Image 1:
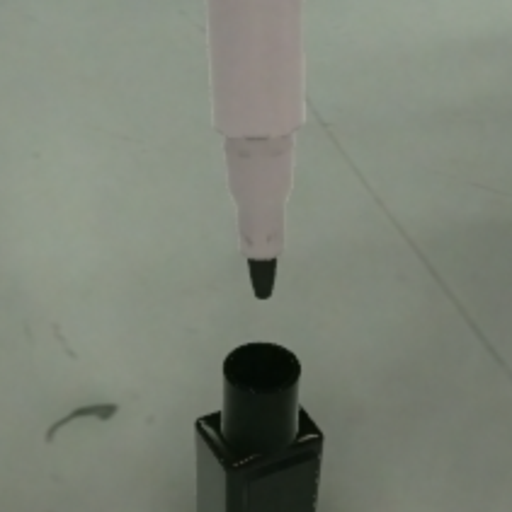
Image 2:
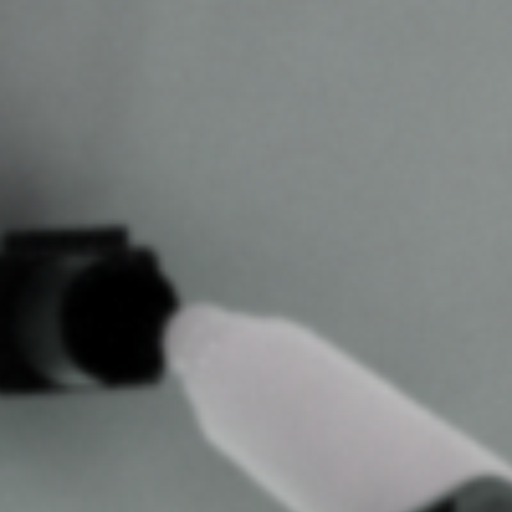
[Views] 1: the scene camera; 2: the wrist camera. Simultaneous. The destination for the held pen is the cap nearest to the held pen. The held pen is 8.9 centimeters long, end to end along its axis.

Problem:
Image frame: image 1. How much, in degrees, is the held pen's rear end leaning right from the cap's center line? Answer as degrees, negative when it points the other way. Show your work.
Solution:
Leading end at (263, 297)
20 mm back along its center line: (257, 105)
If it were straight, that would be at (270, 124)
The difference has a component of 14.2 px left
At about 10.42 px/mm, that's 14.2 / 10.42 = 1.4 mm
Its rear end leans asin(1.4 / 20) = 4° that way, so its leading end points right
=> -4
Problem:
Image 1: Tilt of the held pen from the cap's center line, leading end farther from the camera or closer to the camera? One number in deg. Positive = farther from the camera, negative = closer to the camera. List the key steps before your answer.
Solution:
If it were straight, the held pen would be seen about 52° from end-on
It's seen about 66° from end-on
Its rear end leans 66 - 52 = 14° farther from the camera, so its leading end points closer to the camera
=> -14
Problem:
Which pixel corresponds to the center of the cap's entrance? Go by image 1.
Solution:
(261, 366)
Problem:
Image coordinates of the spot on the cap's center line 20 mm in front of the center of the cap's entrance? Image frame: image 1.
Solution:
(268, 216)
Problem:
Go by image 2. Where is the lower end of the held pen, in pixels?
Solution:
(173, 321)
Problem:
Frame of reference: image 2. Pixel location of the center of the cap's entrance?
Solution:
(121, 320)
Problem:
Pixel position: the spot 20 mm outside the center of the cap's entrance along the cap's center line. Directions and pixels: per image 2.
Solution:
(225, 319)
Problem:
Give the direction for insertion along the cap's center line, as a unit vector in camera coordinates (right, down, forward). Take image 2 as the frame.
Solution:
[-0.39, -0.04, 0.92]
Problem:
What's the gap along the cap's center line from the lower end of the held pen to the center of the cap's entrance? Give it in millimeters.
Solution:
9.9 mm
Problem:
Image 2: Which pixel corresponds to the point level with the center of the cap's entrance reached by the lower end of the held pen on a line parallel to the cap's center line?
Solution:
(123, 321)
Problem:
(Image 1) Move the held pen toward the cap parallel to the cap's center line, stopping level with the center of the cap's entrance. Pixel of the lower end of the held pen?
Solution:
(260, 366)
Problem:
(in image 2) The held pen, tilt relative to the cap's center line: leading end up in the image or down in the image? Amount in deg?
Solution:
up, 13 deg
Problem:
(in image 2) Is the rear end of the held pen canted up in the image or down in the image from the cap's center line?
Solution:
down
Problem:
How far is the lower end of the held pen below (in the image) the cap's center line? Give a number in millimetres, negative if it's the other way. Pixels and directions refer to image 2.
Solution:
0.1
